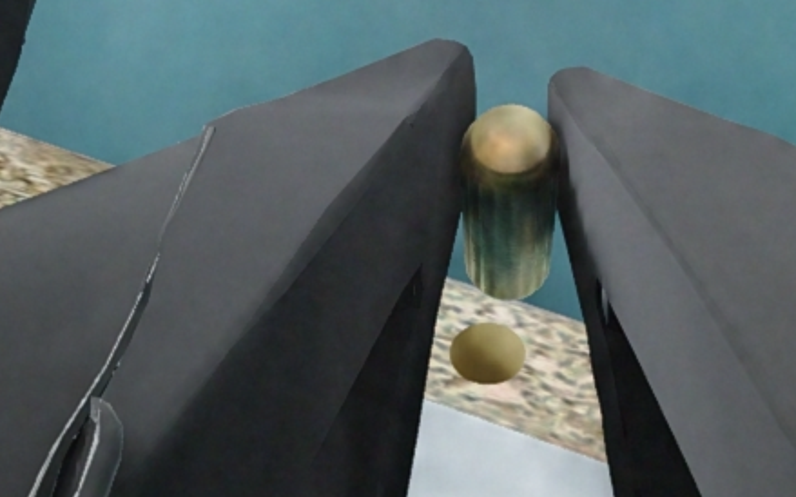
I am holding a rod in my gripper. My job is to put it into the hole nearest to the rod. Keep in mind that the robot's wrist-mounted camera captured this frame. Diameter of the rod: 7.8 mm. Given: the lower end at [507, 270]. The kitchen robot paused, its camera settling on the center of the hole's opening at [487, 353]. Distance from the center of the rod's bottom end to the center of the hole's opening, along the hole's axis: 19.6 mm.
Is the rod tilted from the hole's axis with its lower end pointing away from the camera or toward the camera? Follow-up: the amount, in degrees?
away, 16°
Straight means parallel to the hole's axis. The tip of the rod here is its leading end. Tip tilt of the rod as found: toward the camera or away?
As found, the tip is tilted 16° away from the camera.
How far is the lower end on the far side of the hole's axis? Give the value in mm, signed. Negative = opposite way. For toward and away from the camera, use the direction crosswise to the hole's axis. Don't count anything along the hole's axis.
-4.9
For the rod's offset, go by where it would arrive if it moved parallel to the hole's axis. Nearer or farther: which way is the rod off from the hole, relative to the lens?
Nearer
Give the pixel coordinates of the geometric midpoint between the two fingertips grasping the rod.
[510, 104]
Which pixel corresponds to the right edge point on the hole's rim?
[526, 354]
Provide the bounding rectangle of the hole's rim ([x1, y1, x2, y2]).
[449, 323, 525, 385]
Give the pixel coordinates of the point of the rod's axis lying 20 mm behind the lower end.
[509, 166]
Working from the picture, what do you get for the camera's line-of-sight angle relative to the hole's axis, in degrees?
36°
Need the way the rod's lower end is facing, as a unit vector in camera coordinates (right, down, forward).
[-0.02, 0.46, 0.89]
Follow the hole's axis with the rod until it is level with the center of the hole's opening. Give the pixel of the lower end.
[504, 392]
